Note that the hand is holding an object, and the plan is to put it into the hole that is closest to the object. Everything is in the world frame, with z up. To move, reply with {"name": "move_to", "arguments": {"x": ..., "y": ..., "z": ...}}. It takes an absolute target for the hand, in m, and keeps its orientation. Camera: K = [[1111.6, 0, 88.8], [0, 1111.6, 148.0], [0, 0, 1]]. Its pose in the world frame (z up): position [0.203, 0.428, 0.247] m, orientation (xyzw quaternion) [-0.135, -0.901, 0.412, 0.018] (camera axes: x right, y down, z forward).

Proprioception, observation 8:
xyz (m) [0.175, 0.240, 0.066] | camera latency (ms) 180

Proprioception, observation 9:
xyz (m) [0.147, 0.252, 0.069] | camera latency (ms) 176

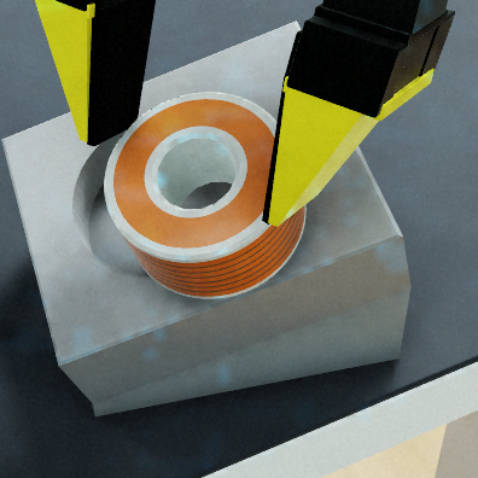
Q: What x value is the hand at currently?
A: 0.147 m

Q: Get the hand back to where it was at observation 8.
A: {"name": "move_to", "arguments": {"x": 0.175, "y": 0.240, "z": 0.066}}
